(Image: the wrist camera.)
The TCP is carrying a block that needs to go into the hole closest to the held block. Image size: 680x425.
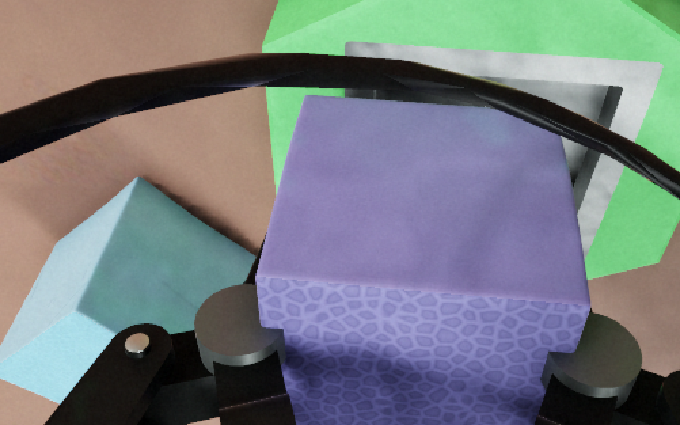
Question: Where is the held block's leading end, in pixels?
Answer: x=419, y=196
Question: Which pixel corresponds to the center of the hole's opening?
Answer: x=482, y=167
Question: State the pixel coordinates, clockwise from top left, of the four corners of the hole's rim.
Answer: x=374, y=68, x=624, y=86, x=569, y=248, x=369, y=232
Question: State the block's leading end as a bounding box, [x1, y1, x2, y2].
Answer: [303, 92, 556, 281]
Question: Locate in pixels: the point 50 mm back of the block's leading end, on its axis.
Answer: x=412, y=348
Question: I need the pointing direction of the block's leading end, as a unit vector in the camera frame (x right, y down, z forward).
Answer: [0.08, -0.63, 0.77]
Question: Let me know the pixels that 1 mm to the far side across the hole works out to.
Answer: 2.6
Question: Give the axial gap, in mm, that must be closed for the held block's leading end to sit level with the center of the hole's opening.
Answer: 16.9 mm
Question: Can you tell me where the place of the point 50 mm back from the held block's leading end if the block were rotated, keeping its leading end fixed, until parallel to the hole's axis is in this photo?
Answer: x=411, y=357
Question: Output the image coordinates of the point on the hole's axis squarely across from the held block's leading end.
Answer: x=483, y=209
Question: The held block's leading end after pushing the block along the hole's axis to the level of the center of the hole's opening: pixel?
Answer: x=421, y=154
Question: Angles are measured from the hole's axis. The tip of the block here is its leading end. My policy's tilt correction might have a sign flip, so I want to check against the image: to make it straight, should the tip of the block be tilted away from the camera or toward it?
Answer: The tip should be tilted toward the camera.
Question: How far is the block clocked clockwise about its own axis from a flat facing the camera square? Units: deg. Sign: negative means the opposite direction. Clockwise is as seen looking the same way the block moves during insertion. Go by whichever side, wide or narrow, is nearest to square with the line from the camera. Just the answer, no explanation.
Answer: 2
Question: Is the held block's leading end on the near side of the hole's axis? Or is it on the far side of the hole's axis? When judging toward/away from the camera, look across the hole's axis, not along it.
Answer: near side
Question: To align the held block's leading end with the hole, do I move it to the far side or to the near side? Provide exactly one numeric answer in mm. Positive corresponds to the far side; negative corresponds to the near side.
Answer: 4.9
